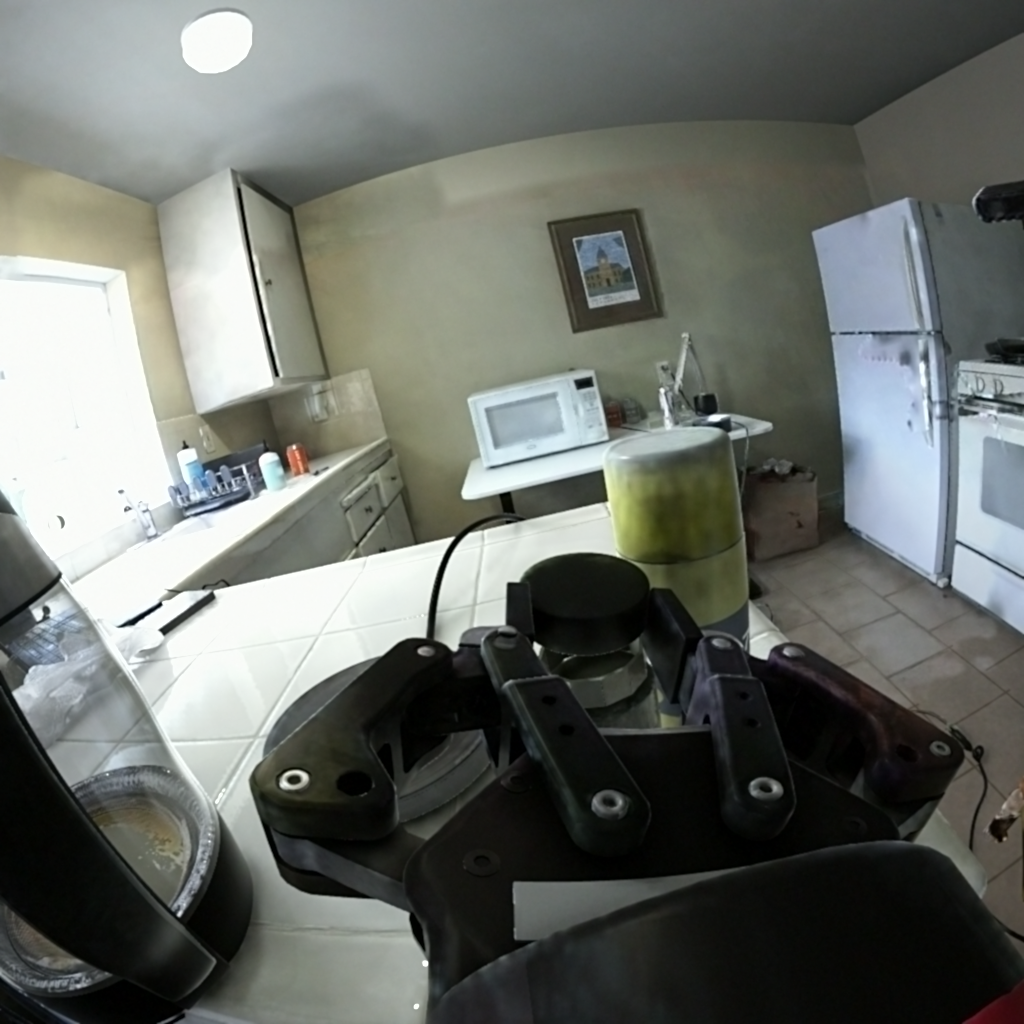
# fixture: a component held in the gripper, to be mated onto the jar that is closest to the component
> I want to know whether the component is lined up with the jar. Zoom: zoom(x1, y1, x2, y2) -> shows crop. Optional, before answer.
zoom(510, 540, 730, 760)
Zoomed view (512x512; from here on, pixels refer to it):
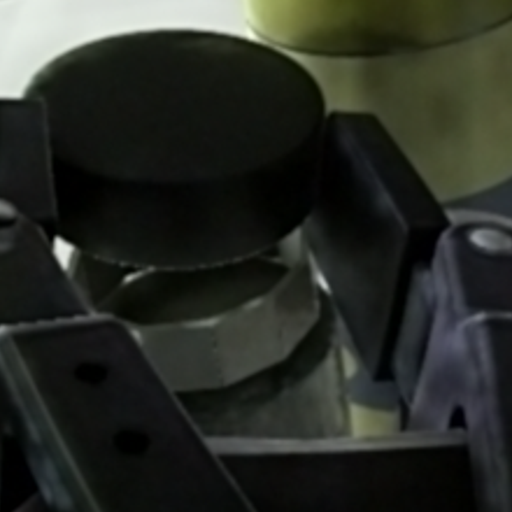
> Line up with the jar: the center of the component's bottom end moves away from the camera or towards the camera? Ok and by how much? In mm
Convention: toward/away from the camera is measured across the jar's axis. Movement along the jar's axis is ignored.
Towards, 2 mm
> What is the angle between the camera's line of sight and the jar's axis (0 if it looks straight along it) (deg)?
58°
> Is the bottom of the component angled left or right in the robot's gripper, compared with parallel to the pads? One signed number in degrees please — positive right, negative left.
8
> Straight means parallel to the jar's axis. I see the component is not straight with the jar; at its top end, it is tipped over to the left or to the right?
It is tipped to the right.
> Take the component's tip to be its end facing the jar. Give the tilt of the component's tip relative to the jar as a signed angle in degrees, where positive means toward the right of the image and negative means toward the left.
-9°
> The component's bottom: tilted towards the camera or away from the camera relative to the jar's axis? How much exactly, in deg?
Away, 7°
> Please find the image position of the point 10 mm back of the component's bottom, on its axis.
(171, 122)
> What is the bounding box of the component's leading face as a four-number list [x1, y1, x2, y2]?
[23, 104, 321, 271]
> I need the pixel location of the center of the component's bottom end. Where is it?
(171, 179)
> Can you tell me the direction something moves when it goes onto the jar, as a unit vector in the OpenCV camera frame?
[0.23, 0.94, 0.27]
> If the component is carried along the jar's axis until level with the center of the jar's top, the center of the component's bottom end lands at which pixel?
(185, 247)
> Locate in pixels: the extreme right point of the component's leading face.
(318, 166)
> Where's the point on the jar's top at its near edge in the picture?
(201, 327)
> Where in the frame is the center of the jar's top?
(187, 255)
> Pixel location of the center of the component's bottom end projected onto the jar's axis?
(173, 187)
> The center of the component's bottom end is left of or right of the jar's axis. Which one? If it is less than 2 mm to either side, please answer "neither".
neither
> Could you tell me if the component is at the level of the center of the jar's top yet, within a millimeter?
No
